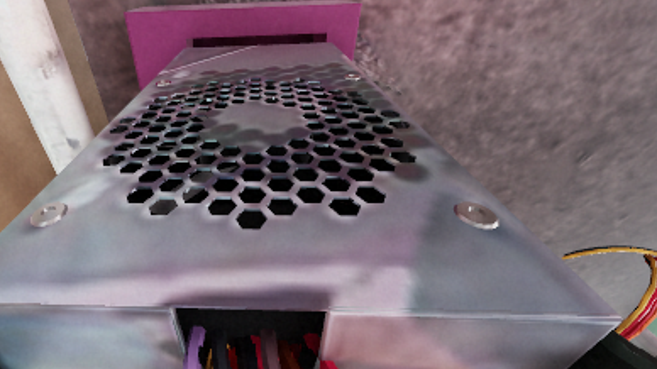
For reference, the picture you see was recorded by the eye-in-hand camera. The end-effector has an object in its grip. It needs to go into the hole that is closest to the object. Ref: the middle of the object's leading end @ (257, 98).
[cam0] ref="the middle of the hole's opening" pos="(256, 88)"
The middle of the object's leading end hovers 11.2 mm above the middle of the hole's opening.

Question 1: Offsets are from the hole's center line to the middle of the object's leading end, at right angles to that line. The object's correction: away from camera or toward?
Toward the camera.
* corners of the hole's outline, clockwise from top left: (184, 38), (328, 32), (317, 130), (196, 135)
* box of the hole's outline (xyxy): [184, 32, 328, 135]
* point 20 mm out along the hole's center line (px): (259, 99)
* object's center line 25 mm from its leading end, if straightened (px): (261, 114)
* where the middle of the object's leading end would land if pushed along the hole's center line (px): (256, 92)
